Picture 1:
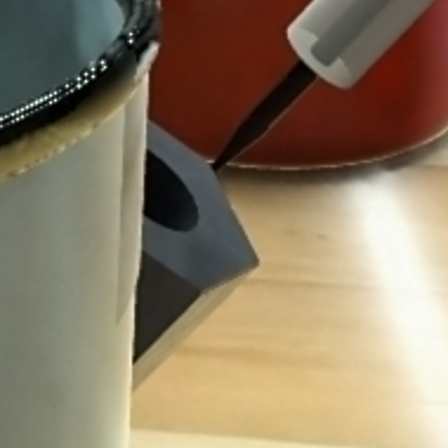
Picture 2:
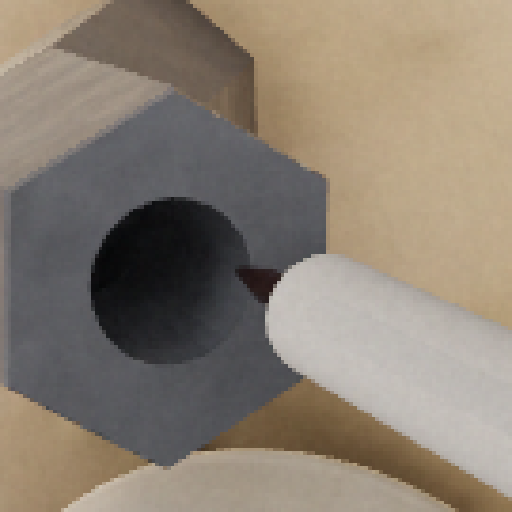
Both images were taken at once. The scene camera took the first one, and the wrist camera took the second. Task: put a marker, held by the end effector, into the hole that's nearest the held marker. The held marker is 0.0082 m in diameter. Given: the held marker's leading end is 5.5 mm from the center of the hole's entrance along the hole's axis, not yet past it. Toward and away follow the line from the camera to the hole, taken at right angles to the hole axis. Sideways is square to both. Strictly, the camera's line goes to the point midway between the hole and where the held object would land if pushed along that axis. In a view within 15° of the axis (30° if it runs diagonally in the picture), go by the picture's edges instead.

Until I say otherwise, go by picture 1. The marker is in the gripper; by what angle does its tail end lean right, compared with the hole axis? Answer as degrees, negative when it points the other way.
0
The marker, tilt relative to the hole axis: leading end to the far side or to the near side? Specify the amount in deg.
0°
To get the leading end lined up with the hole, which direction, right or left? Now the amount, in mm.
Left, 3.6 mm
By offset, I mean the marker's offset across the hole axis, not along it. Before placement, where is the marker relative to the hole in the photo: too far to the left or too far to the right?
It's too far to the right.
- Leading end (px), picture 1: (213, 169)
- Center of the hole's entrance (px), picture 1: (149, 183)
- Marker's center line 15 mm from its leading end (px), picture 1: (313, 64)
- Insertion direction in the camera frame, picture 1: [-0.63, 0.67, 0.39]
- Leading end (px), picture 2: (241, 272)
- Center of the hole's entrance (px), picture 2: (172, 281)
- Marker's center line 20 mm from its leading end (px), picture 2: (348, 327)
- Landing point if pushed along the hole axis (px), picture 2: (215, 258)
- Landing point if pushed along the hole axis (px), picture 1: (178, 206)
